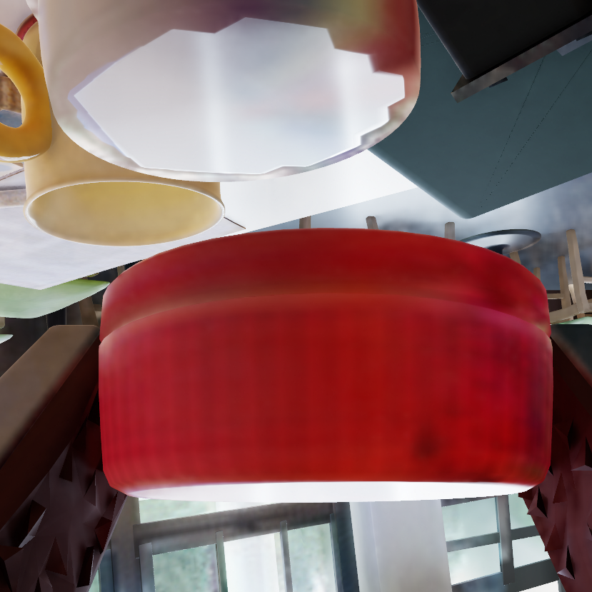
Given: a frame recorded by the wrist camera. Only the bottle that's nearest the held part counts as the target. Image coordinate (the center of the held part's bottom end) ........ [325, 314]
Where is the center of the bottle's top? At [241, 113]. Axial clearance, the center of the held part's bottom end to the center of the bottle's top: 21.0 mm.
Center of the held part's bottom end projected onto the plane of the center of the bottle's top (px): [302, 108]
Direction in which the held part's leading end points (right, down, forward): [-0.01, -0.97, 0.23]
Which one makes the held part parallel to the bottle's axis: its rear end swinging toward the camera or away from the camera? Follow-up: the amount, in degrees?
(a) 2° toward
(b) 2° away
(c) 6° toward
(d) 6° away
d
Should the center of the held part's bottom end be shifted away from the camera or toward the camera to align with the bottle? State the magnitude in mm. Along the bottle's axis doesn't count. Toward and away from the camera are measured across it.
0 mm
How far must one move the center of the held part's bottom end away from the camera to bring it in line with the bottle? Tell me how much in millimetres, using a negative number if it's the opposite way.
0
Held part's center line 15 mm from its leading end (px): [327, 470]
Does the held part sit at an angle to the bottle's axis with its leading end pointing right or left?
Right
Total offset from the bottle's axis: 6 mm
